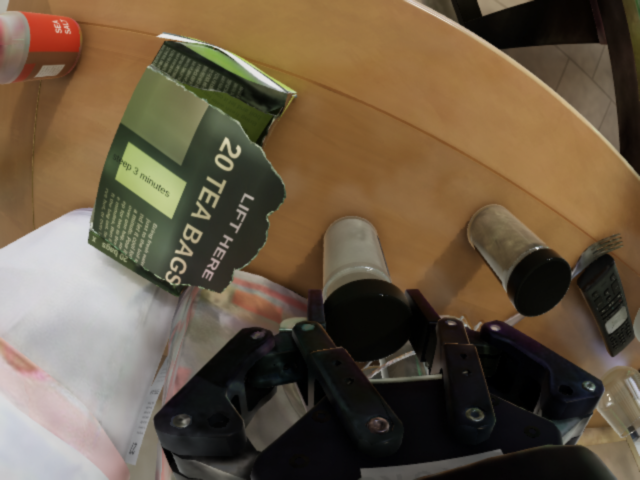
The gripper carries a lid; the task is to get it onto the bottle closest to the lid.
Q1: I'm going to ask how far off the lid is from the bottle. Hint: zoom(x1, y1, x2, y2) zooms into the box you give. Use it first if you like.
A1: zoom(250, 160, 460, 370)
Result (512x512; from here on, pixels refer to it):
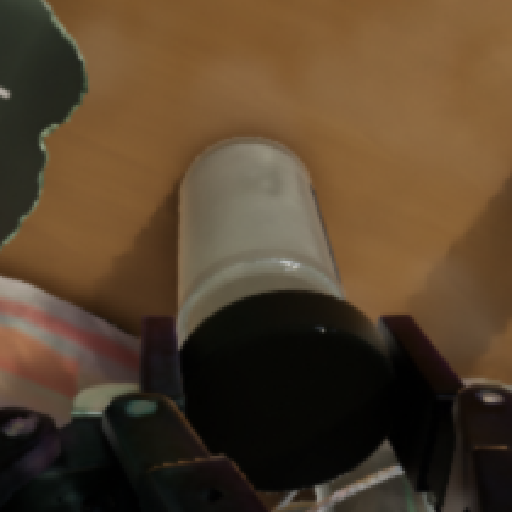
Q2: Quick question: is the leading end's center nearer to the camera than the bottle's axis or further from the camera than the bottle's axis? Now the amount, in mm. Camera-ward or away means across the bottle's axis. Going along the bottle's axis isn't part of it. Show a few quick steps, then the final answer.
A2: Leading end at [281, 378], bottle at [265, 337]
Gap along the axis ≈ 28.3 mm
Pushed straight on, it lands at [269, 301]
Its miss has a component of 35.0 px nearer to the camera
Scale that way ≈ 3.35 px/mm
Offset = 35.0 / 3.35 = 10.4 mm
Final answer: nearer, 10.4 mm
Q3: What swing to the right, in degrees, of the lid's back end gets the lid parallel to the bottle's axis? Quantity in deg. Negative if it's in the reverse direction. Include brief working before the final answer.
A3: Leading end at [281, 378]
10 mm back along its center line: [286, 411]
If it were straight, that would be at [285, 411]
The difference has a component of 1.2 px to the right
At about 5.08 px/mm, that's 1.2 / 5.08 = 0.2 mm
Its back end leans asin(0.2 / 10) = 1° that way, so its leading end points to the left
Final answer: -1
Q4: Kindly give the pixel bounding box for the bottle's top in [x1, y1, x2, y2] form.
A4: [178, 263, 350, 401]
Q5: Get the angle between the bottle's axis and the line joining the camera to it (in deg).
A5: 38°
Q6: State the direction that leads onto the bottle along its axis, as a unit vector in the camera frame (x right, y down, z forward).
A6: [0.02, -0.46, 0.89]
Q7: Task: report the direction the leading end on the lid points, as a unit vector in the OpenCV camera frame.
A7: [-0.01, -0.46, 0.89]
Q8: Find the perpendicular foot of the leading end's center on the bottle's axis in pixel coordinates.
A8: [275, 416]
